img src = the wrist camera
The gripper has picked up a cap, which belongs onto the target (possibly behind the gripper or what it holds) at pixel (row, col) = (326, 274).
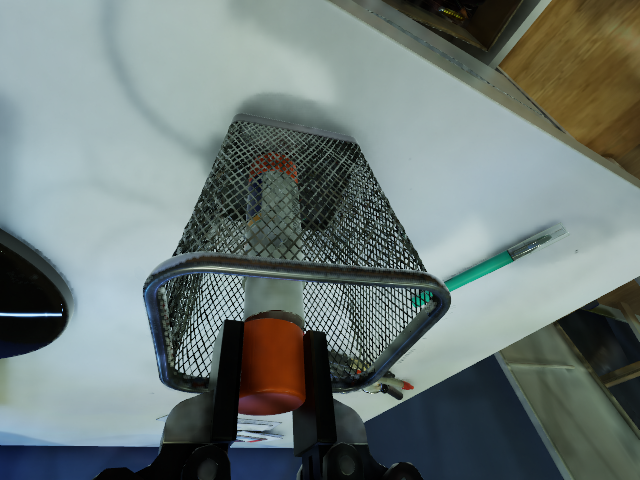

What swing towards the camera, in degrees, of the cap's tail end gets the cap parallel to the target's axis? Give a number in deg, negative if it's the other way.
0
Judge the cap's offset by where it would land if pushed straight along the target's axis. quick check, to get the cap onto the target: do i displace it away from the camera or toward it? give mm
toward the camera, 1.9 mm
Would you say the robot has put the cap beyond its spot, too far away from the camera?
Yes
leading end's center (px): [267, 335]
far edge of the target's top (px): [273, 340]
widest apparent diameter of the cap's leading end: 72 px
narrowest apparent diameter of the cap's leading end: 33 px
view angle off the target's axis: 62°
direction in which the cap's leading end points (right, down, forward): [-0.08, -0.74, 0.66]
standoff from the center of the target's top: 3.1 mm
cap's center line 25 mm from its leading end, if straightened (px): [266, 404]
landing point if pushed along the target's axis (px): [267, 328]
